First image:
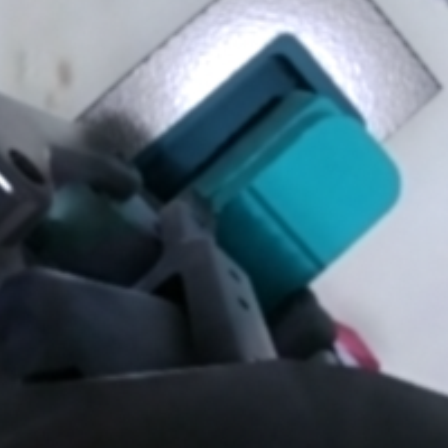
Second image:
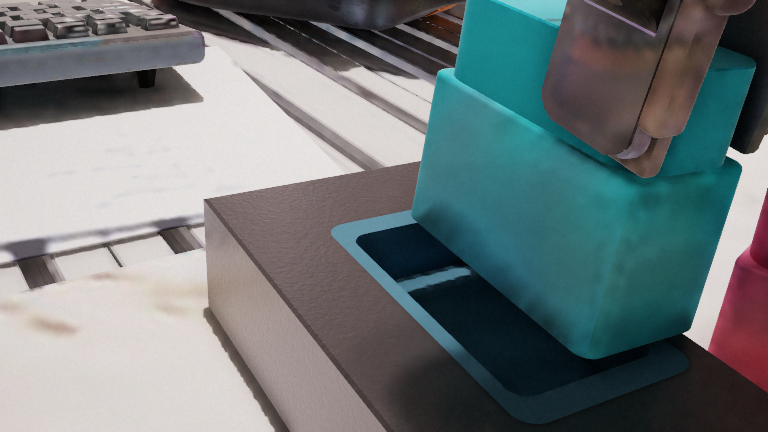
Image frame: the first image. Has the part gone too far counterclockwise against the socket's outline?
Yes
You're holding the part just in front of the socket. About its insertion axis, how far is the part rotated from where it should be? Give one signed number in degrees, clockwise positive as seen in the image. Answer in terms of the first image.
-1.6°
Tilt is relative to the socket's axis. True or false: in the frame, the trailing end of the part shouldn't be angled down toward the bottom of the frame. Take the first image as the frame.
True
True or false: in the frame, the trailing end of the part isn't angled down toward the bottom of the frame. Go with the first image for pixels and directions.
False
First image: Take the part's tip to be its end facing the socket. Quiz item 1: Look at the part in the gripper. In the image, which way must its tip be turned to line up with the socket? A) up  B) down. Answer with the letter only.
B
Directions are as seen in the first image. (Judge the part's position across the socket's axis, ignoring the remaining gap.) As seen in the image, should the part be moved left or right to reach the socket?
Left
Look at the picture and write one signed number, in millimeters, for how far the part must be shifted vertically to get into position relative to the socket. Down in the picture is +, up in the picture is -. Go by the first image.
-10 mm
